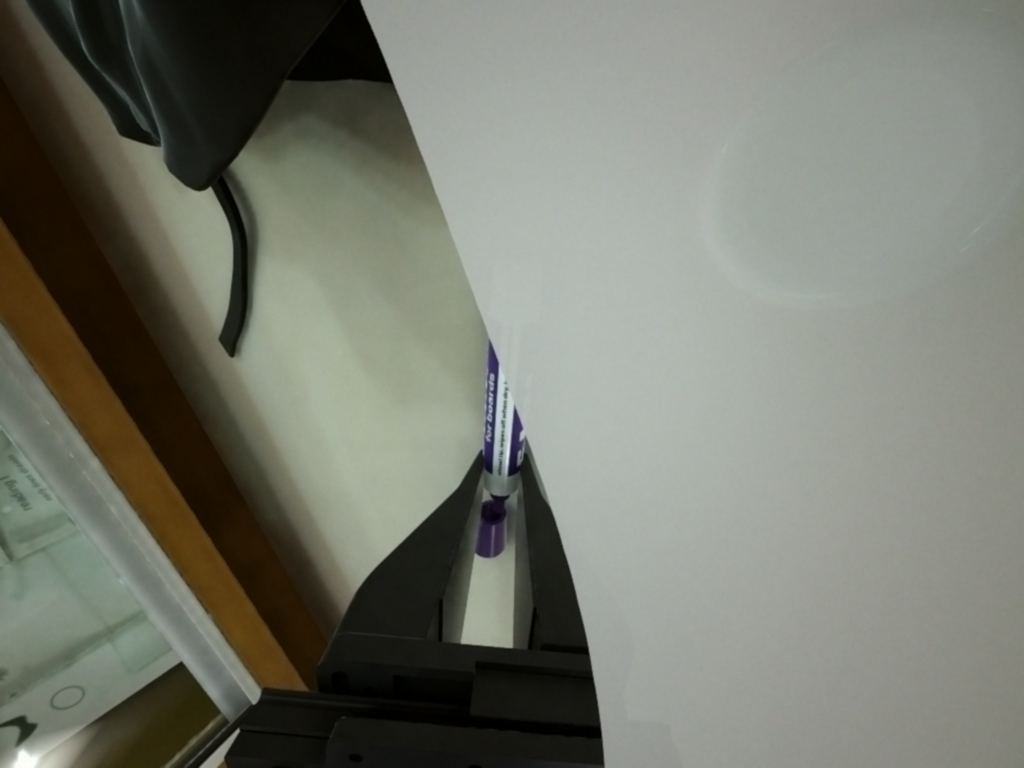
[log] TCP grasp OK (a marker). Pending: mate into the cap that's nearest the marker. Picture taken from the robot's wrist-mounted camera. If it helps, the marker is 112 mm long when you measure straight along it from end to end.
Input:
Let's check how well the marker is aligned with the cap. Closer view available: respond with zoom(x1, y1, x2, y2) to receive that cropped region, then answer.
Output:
zoom(430, 450, 560, 580)
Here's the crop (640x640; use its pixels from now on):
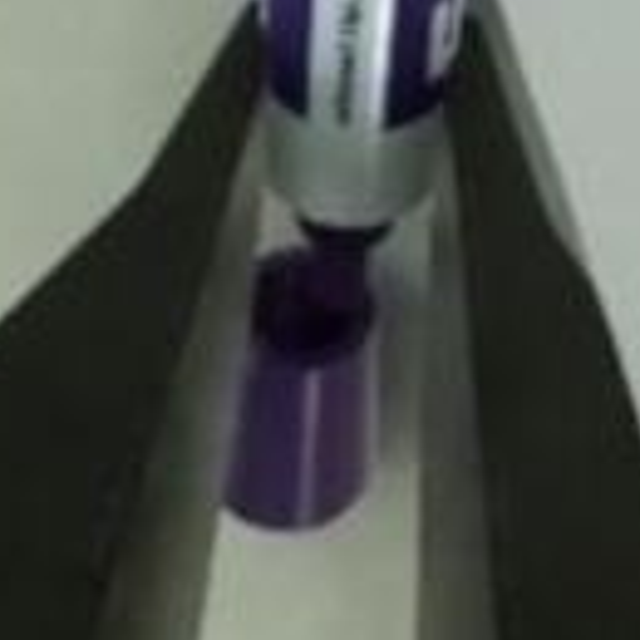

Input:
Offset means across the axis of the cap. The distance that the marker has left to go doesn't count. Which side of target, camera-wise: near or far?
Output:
Near.

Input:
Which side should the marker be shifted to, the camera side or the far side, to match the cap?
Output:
The far side, 5.9 mm.

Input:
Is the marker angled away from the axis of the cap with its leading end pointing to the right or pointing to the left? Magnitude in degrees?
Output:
right, 1°

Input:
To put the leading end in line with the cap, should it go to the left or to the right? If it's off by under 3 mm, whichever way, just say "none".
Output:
left

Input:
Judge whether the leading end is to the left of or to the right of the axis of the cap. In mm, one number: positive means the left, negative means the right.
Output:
-3.7

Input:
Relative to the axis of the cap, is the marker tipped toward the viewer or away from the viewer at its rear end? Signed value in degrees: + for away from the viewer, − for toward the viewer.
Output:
0

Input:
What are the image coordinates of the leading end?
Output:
[337, 305]

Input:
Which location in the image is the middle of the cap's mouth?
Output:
[299, 304]

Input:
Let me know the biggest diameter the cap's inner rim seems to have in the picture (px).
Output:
112 px

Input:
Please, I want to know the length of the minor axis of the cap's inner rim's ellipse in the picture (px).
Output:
91 px

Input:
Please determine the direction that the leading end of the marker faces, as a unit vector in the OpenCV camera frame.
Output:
[-0.07, 0.87, 0.49]

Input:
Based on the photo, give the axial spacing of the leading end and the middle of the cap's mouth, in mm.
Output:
7.4 mm

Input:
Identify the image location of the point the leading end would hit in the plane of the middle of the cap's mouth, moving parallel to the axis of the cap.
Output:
[332, 357]
